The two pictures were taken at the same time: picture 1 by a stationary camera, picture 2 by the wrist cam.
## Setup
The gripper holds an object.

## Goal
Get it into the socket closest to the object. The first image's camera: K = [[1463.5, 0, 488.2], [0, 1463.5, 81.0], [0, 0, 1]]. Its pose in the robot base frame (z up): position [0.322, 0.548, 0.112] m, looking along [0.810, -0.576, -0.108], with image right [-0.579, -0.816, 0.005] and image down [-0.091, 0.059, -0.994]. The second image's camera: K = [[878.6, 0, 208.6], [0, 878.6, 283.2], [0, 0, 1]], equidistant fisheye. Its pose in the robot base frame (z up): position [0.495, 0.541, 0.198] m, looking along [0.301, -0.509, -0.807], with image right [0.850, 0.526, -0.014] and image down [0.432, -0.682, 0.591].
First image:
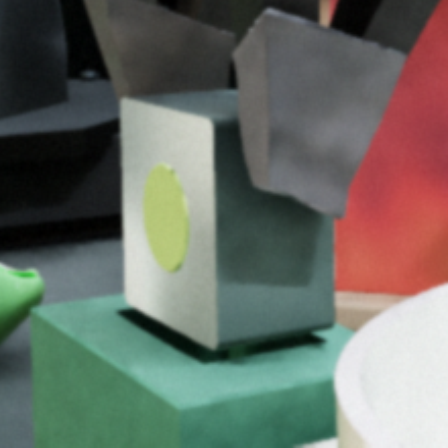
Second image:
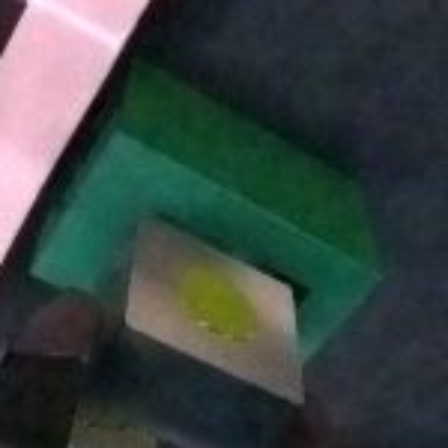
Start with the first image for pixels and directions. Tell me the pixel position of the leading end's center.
(226, 316)
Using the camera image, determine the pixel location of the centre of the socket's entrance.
(217, 325)
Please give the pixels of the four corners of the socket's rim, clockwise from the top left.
(111, 311), (229, 293), (330, 341), (201, 364)
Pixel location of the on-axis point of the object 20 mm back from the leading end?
(224, 202)
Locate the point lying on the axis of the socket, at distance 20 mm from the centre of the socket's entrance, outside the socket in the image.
(215, 213)
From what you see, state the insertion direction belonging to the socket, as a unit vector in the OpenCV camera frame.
[0.00, 0.99, 0.11]
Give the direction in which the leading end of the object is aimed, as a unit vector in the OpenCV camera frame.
[0.00, 0.99, 0.11]
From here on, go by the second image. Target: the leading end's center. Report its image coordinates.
(192, 285)
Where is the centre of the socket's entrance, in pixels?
(210, 287)
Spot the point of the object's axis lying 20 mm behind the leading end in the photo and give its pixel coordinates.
(190, 344)
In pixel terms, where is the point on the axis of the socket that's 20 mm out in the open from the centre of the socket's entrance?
(209, 346)
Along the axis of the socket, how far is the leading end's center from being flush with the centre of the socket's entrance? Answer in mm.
3 mm
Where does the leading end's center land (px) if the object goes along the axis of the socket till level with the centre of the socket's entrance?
(193, 277)
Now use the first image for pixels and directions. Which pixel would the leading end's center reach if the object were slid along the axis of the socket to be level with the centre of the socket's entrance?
(226, 332)
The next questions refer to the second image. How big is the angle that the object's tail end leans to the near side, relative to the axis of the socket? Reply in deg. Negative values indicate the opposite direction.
0
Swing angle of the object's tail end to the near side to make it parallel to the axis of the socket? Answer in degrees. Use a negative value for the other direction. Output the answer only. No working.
0
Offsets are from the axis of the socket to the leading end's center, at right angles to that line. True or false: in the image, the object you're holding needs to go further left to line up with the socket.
False
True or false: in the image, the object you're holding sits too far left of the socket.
True
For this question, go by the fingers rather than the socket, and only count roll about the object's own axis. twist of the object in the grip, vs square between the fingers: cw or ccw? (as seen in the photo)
ccw
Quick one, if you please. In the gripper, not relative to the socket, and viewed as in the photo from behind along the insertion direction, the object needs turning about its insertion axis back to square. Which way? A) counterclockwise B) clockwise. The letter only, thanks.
B
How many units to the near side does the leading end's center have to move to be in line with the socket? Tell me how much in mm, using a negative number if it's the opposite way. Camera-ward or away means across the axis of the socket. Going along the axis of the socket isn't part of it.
-3
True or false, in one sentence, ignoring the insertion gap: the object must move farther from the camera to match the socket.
True, it must move farther from the camera.
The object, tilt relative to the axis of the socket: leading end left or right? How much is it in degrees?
0 degrees
